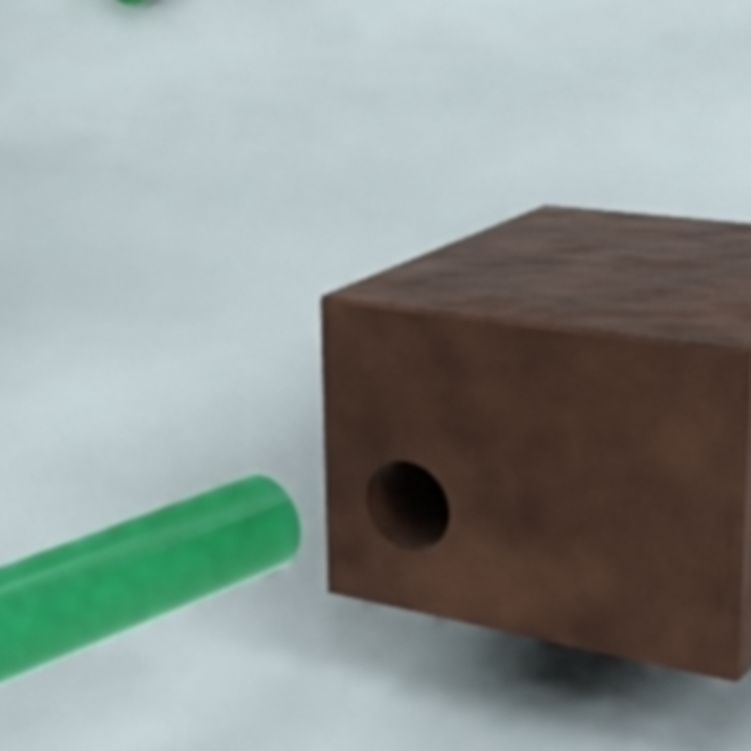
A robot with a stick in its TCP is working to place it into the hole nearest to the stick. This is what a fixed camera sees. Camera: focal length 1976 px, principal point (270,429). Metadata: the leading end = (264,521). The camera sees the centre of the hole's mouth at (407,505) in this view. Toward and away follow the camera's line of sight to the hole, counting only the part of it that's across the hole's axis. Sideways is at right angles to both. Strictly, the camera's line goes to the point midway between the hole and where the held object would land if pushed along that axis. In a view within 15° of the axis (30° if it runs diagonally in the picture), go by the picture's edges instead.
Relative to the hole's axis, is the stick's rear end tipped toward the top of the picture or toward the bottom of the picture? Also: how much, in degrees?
up, 6°

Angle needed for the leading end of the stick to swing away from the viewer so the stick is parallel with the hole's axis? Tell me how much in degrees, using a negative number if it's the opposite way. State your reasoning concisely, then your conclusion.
Leading end at (264,521)
20 mm back along its center line: (78,594)
If it were straight, that would be at (110,606)
The difference has a component of 23.7 px away from the viewer
At about 9.85 px/mm, that's 23.7 / 9.85 = 2.4 mm
Its rear end leans asin(2.4 / 20) = 7° that way, so its leading end points toward the viewer
Answer: 7

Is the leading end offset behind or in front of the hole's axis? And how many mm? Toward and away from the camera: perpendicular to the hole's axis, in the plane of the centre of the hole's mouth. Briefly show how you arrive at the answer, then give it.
Leading end at (264,521), hole at (407,505)
Gap along the axis ≈ 24.1 mm
Pushed straight in, it lands at (413,438)
Its miss has a component of 39.1 px toward the viewer
Scale that way ≈ 9.07 px/mm
Offset = 39.1 / 9.07 = 4.3 mm
Answer: in front, 4.3 mm

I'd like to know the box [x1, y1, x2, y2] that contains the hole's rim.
[366, 460, 449, 550]

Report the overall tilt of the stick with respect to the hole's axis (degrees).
9°
